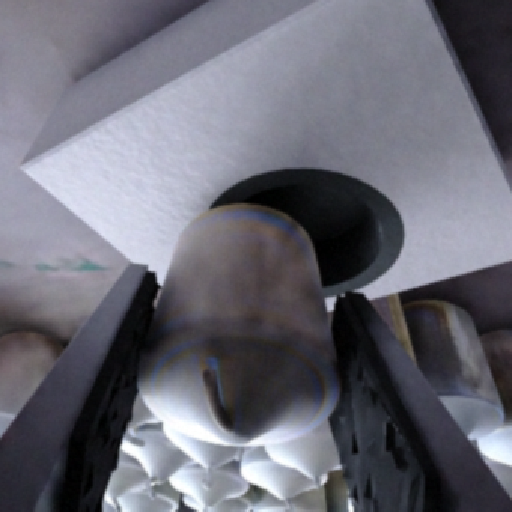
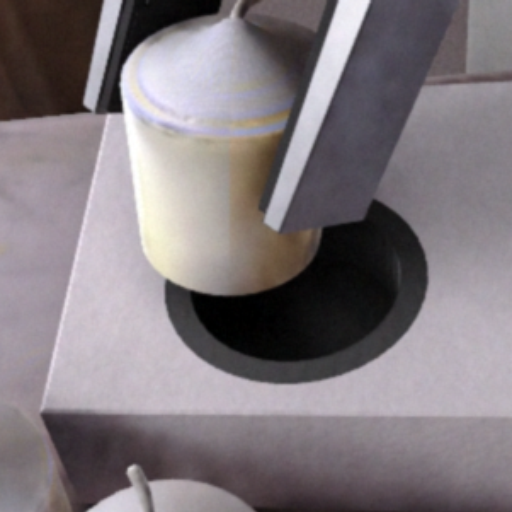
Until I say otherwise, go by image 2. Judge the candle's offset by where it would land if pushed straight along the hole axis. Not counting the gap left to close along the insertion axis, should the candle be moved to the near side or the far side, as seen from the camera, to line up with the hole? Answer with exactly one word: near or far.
near
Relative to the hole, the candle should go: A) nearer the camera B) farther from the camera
A
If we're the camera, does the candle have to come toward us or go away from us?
toward us
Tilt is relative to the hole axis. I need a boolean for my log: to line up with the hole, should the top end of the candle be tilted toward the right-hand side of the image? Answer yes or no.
no
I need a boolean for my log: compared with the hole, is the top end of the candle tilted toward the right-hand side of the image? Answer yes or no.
yes
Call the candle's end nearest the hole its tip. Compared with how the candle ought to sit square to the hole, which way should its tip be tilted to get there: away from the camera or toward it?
Away from the camera
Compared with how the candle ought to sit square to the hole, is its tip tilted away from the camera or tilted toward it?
Toward it
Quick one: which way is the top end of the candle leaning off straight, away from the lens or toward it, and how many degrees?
Away from the lens, 5°
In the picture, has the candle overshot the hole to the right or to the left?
It has overshot to the left.
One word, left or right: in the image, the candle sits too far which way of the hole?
left
